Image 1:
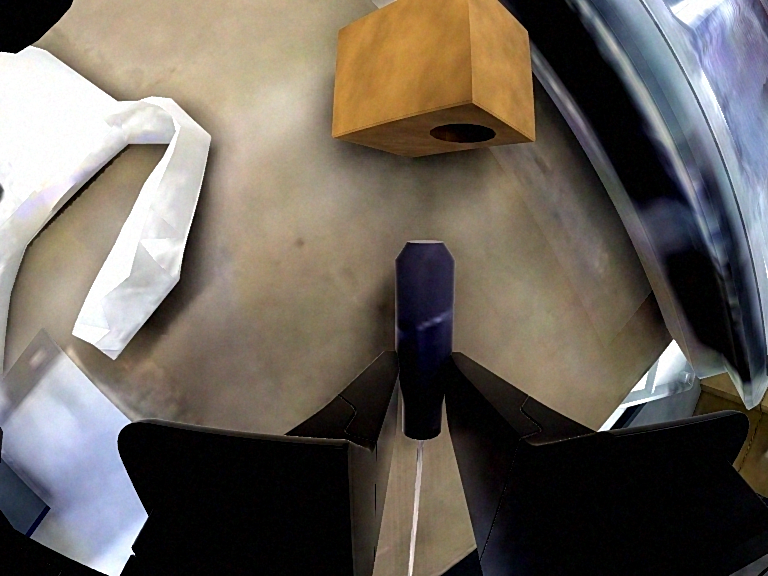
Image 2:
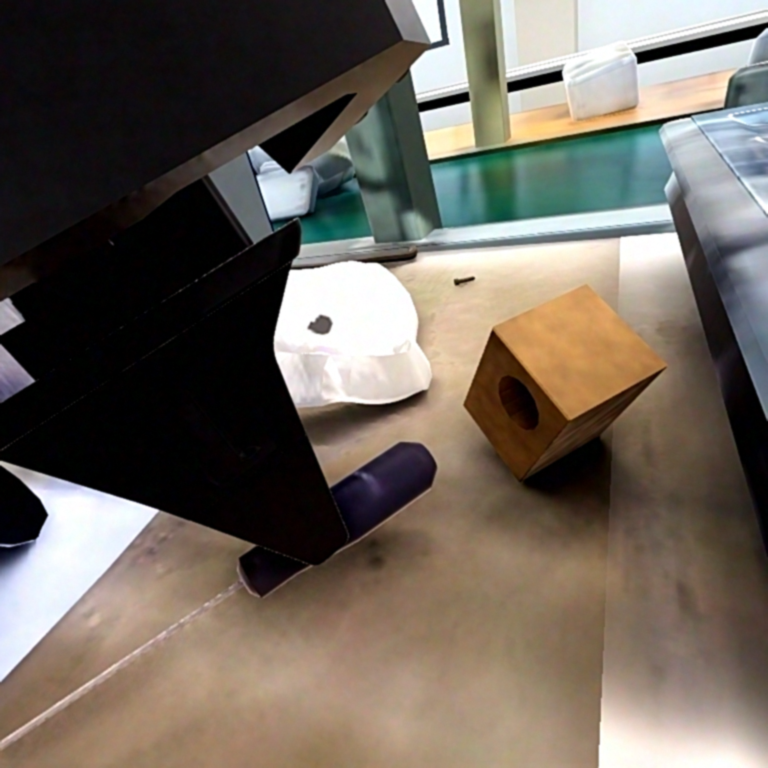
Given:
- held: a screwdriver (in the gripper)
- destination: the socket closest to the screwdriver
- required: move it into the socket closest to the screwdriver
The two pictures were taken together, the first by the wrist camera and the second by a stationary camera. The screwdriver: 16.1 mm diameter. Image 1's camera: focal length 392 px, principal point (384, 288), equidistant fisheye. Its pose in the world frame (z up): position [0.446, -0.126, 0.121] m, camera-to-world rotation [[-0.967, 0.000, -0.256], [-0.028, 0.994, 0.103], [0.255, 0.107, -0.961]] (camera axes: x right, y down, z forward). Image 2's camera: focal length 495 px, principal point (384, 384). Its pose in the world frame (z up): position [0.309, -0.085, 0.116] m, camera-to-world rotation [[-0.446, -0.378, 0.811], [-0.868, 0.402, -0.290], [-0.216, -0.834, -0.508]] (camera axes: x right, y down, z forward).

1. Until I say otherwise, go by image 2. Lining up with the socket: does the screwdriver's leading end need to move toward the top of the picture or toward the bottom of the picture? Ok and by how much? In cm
0.15 cm up
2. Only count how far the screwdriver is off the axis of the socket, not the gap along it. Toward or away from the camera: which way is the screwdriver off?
Away from the camera
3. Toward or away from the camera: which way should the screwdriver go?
Toward the camera
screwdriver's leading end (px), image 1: (425, 241)
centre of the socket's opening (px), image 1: (462, 133)
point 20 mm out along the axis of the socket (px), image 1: (462, 211)
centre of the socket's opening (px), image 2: (517, 403)
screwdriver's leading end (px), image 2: (427, 456)
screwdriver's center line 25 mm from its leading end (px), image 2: (353, 507)
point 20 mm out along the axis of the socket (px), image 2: (459, 433)
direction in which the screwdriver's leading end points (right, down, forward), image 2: [0.82, -0.50, 0.29]
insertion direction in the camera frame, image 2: [0.87, -0.40, 0.29]
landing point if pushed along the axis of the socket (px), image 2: (505, 415)
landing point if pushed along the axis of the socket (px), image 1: (427, 138)
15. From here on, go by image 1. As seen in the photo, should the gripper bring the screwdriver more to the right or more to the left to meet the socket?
It should bring it more to the right.
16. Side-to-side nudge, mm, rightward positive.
9.1 mm
